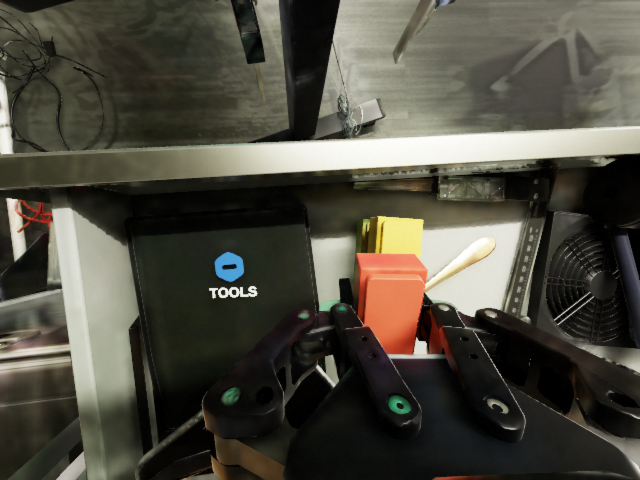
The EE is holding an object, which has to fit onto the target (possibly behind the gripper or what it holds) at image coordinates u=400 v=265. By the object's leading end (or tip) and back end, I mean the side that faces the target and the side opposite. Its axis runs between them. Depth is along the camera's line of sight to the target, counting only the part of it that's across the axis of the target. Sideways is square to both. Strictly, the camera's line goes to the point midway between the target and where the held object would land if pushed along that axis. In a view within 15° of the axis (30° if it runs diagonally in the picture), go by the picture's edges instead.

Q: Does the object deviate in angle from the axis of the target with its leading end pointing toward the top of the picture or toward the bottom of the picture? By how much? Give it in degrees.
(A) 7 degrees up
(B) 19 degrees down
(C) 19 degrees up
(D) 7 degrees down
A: C
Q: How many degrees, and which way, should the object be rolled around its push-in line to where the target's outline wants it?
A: 4° clockwise.
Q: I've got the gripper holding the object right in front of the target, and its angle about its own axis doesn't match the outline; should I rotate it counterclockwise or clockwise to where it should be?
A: Rotate it 4° clockwise.
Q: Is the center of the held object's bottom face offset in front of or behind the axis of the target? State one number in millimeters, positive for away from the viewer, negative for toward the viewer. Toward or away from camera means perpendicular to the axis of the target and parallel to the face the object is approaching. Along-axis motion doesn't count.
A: -6.7
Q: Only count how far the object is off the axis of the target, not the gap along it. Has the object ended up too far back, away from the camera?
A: No
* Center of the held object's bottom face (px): [380, 302]
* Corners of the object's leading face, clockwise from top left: [356, 252], [415, 253], [401, 345], [350, 344]
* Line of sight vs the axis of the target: 24 degrees
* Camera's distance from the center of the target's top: 17.4 cm
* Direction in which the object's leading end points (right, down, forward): [0.03, -0.35, 0.94]
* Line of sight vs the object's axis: 36 degrees
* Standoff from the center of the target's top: 16.8 mm
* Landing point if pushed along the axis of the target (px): [372, 295]
